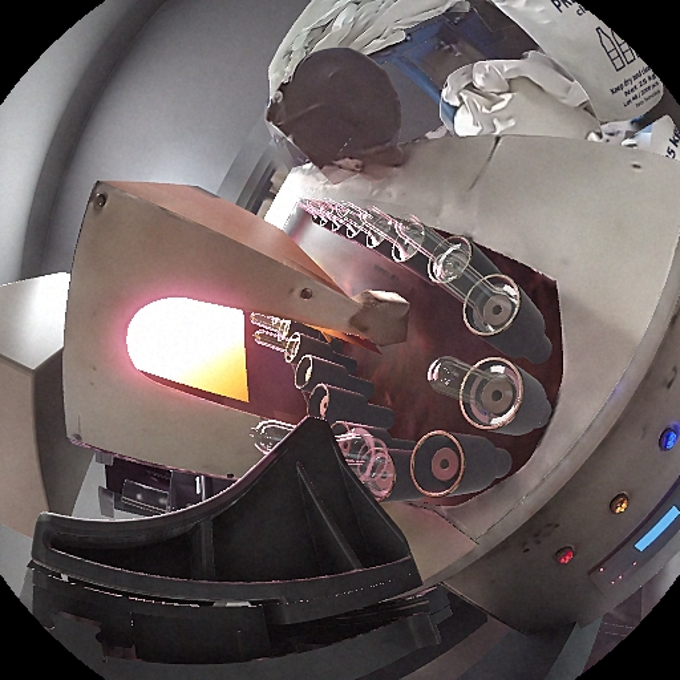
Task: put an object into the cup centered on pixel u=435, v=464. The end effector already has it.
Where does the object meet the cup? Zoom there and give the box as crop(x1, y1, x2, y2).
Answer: crop(190, 260, 500, 570)
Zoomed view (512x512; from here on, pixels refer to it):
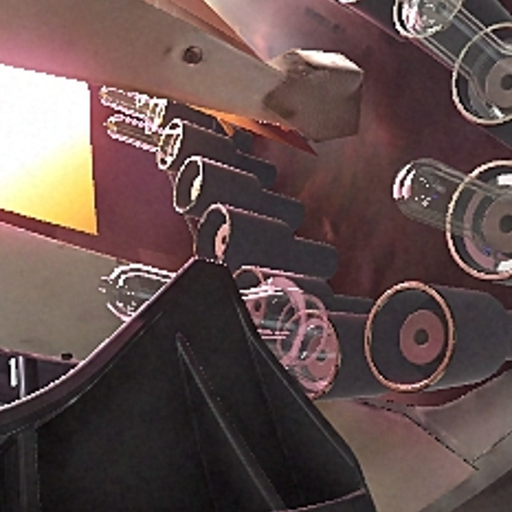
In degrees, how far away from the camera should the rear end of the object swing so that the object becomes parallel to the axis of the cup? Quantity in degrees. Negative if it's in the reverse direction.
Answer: 1
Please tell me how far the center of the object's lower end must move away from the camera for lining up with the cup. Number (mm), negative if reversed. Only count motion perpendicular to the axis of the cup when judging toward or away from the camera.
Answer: -22.5
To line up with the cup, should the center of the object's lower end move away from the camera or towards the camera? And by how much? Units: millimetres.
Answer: towards, 22.5 mm
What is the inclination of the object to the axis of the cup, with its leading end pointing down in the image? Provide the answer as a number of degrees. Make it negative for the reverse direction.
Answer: 4
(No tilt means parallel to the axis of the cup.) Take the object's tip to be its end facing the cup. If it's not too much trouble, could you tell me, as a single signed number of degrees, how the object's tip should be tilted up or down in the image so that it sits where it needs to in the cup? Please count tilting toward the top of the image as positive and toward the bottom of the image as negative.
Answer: +4°
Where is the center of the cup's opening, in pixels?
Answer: [406, 337]
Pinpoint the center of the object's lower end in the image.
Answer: [300, 330]
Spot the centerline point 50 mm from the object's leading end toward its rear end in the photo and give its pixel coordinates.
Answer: [167, 302]
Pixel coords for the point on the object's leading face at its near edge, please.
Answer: [327, 332]
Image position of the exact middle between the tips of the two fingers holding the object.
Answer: [191, 280]
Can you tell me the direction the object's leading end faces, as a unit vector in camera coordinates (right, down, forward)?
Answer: [0.79, 0.38, 0.48]
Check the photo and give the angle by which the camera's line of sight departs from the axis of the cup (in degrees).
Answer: 36 degrees
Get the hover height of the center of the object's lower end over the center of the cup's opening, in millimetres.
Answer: 28.6 mm
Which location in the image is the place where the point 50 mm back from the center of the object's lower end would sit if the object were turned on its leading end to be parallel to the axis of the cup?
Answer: [163, 314]
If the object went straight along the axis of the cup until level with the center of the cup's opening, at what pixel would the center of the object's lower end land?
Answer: [358, 333]
